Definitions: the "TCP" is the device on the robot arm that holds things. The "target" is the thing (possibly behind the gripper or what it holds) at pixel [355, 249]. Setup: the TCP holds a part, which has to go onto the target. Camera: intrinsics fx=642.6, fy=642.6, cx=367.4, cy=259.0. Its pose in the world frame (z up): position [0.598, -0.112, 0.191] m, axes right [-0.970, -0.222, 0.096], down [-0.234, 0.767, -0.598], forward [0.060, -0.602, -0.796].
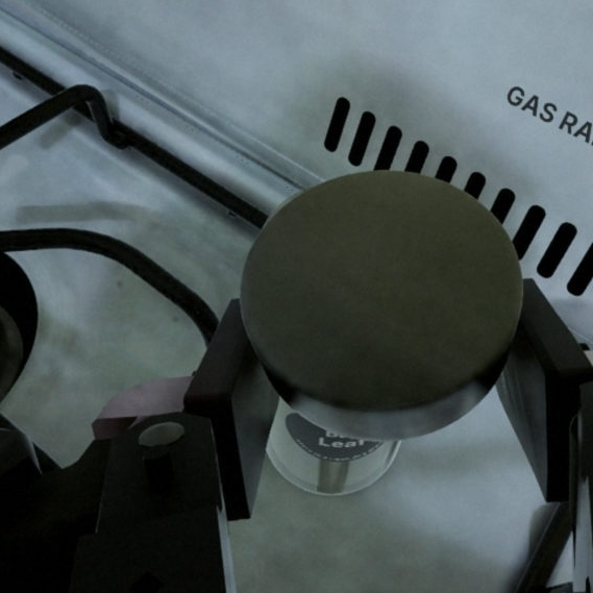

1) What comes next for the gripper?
Swing the part's top 9° right and 4° to the far side, pivoting on its leading end. Move the part 7.1 mm left and 17.8 mm to the far side. Then push it straight on.

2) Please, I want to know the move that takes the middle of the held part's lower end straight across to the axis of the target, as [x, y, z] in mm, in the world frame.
[8.6, -17.1, 0.0]

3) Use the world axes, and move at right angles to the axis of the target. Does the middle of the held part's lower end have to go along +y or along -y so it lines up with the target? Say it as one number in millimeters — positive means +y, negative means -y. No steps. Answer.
-17.1

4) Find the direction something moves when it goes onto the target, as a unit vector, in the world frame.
[0.00, 0.00, -1.00]

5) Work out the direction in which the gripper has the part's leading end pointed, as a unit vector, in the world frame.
[-0.14, -0.09, -0.99]
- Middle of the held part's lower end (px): (383, 317)
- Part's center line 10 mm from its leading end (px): (380, 287)
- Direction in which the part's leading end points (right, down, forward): [0.06, 0.56, 0.83]
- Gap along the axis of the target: 5.3 mm
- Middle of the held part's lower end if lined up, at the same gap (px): (357, 232)
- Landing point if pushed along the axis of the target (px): (379, 333)
